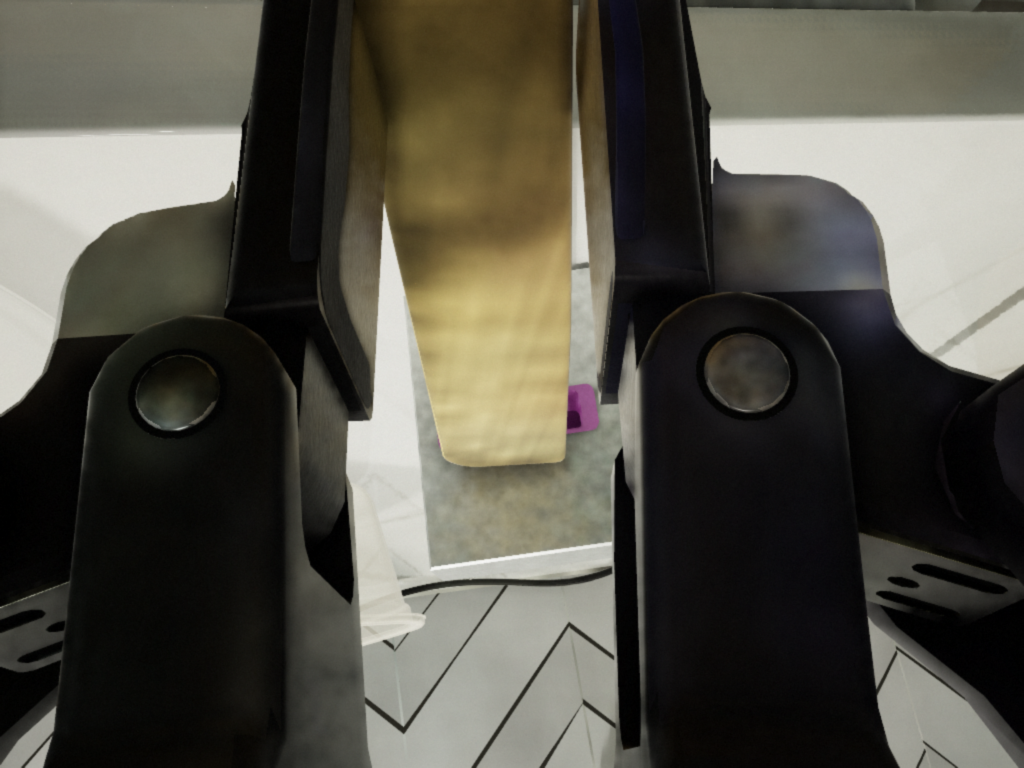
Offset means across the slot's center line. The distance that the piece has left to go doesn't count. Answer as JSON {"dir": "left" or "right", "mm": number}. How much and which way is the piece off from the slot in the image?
{"dir": "left", "mm": 5.8}
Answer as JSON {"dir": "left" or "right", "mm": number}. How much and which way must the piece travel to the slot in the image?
{"dir": "right", "mm": 5.8}
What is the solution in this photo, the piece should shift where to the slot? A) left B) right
B
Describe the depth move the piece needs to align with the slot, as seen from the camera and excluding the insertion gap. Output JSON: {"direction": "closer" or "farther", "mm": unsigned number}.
{"direction": "farther", "mm": 8.1}
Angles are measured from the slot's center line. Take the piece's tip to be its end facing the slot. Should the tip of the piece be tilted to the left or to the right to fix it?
The tip should be tilted to the right.
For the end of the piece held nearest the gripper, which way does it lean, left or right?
right
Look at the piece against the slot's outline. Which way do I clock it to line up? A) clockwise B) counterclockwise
B
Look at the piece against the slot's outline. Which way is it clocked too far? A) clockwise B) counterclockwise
A
